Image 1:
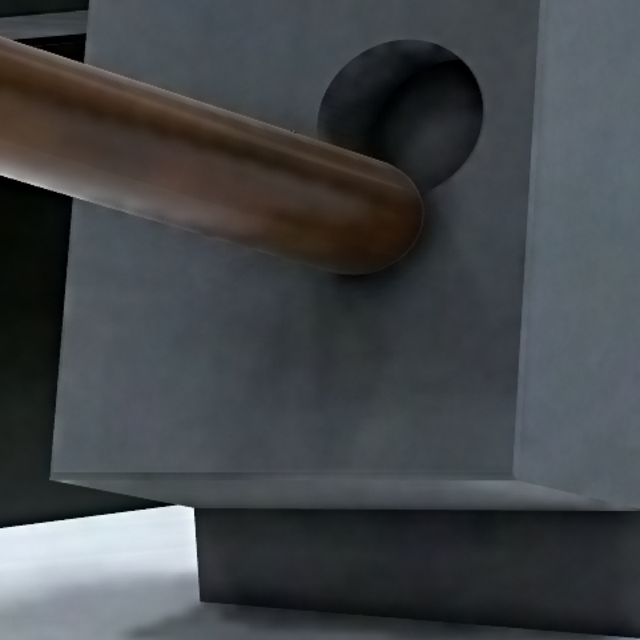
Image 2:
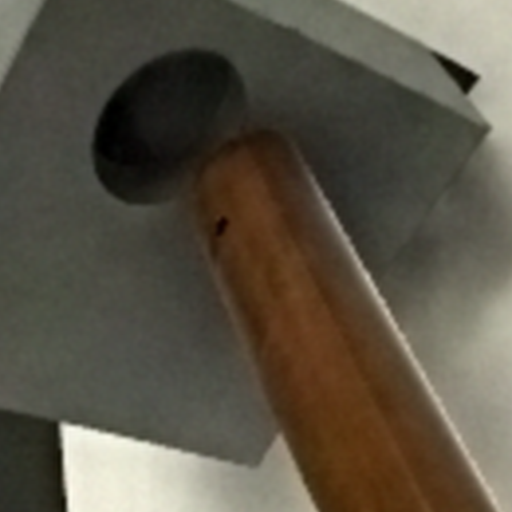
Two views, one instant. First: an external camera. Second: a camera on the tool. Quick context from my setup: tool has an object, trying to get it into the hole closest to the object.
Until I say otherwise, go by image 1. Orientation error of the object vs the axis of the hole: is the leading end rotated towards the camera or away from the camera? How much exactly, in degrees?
Away, 1°
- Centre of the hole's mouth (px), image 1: (399, 118)
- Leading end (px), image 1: (368, 220)
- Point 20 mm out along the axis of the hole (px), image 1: (294, 81)
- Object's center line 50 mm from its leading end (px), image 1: (90, 135)
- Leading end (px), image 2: (240, 179)
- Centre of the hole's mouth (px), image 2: (169, 128)
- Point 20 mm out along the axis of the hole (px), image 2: (197, 208)
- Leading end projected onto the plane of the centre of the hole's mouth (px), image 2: (237, 174)
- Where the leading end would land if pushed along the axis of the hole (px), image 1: (375, 222)
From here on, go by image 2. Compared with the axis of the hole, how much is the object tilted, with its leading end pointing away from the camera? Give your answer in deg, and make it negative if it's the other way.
0
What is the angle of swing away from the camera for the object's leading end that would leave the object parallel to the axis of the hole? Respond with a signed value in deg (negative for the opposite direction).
0
